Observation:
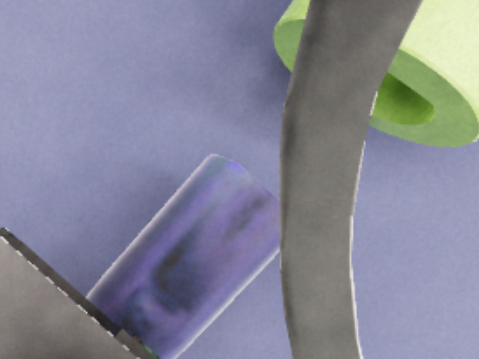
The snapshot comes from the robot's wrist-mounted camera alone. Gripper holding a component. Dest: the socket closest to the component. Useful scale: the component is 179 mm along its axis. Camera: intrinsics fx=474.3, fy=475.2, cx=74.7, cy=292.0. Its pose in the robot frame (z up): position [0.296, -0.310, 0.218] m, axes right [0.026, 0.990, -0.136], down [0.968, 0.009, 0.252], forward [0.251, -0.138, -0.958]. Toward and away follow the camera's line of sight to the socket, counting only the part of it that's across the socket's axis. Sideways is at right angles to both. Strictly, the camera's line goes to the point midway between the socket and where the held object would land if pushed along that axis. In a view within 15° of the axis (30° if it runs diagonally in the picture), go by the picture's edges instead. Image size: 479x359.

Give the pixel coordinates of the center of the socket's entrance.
(366, 87)
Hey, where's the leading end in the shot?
(253, 191)
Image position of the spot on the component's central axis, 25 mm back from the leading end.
(193, 257)
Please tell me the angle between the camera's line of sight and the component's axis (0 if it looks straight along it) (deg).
78.9
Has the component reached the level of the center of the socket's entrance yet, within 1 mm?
no
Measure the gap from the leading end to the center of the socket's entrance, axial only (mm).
35
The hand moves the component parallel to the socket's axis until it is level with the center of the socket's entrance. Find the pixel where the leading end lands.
(337, 78)
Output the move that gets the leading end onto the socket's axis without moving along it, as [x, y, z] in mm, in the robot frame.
[3.3, 4.8, 6.1]
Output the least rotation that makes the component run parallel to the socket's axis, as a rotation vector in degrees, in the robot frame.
[3, 4, 7]
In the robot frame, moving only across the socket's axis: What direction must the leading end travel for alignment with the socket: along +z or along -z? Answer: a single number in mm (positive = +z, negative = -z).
+6
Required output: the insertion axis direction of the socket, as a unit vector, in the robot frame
[-0.83, 0.56, 0.00]
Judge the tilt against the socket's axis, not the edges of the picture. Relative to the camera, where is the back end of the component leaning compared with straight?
Toward the camera
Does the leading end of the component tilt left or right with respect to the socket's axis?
right
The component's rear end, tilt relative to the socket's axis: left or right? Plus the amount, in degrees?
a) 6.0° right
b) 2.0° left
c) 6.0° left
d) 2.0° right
c
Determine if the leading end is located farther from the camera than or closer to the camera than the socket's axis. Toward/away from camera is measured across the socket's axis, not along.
farther
